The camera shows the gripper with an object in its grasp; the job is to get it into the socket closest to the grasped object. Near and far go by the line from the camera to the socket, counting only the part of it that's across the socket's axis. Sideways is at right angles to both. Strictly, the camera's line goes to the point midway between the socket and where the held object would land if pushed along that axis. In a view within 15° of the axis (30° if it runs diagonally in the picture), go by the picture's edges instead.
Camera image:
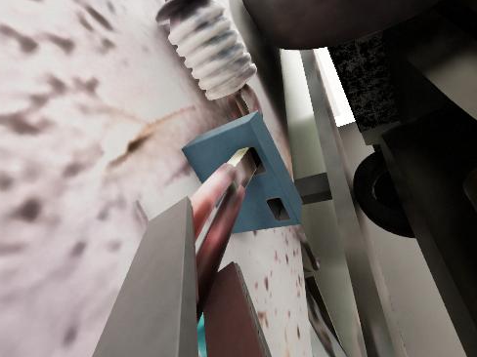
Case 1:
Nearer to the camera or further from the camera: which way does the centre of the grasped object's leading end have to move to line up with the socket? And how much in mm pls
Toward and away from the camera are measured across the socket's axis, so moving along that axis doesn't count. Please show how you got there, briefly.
Leading end at (247, 157), socket at (253, 161)
Gap along the axis ≈ 0.7 mm
Pushed straight in, it lands at (247, 157)
Its miss has a component of 0.4 px nearer to the camera
Scale that way ≈ 0.9 px/mm
Offset = 0.4 / 0.9 = 0.4 mm
Answer: further, 0.4 mm
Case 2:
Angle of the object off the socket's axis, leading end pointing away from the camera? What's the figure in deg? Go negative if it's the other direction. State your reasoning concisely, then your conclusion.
If it were straight, the object would be seen about 34° from end-on
It's seen about 30° from end-on
Its rear end leans 34 - 30 = 4° nearer to the camera, so its leading end points further from the camera
Answer: +4
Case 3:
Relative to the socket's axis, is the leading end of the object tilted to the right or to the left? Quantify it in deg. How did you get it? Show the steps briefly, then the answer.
Leading end at (247, 157)
50 mm back along its center line: (230, 189)
If it were straight, that would be at (226, 190)
The difference has a component of 2.7 px to the right
At about 1.39 px/mm, that's 2.7 / 1.39 = 1.9 mm
Its rear end leans asin(1.9 / 50) = 2° that way, so its leading end points to the left
Answer: left, 2°
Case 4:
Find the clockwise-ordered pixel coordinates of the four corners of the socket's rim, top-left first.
(239, 151), (253, 146), (266, 171), (252, 175)
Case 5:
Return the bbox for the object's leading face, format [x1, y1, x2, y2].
[238, 146, 255, 168]
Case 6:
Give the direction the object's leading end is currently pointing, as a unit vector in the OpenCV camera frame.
[0.26, -0.37, 0.89]
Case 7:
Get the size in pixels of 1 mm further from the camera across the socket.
0.9
